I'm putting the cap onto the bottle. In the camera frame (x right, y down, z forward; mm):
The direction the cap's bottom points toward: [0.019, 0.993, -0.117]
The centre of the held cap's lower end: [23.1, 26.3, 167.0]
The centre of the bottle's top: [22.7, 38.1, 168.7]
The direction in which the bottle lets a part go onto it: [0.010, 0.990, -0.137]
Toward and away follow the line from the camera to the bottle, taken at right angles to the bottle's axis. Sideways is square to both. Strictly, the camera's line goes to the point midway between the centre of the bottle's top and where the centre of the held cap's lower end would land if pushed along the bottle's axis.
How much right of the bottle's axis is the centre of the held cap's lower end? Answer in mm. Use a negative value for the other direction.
1.0
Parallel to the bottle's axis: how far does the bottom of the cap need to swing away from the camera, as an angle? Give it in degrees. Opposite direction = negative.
-1
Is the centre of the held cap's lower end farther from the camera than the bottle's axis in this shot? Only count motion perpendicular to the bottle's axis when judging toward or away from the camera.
No
